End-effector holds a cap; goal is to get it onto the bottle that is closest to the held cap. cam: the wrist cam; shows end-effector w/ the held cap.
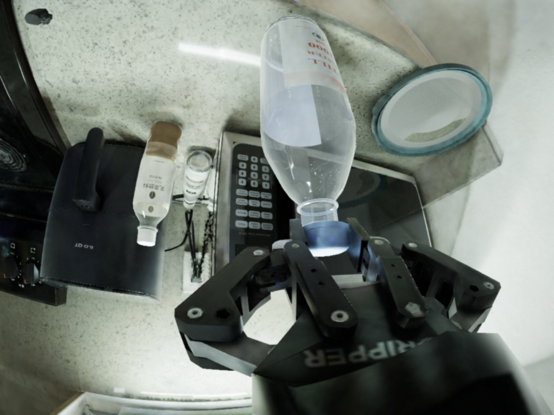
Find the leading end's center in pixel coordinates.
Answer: (323, 228)
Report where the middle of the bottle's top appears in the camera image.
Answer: (320, 227)
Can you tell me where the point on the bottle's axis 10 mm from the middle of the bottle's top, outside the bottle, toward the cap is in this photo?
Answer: (321, 240)
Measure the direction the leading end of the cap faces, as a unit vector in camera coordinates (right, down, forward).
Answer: [-0.02, -0.92, 0.39]
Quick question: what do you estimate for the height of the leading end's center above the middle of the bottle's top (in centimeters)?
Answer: 0.44
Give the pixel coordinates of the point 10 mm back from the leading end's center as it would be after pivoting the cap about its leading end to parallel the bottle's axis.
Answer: (325, 243)
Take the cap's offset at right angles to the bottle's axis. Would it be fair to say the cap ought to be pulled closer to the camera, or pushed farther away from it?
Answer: pushed
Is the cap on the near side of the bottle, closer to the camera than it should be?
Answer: Yes
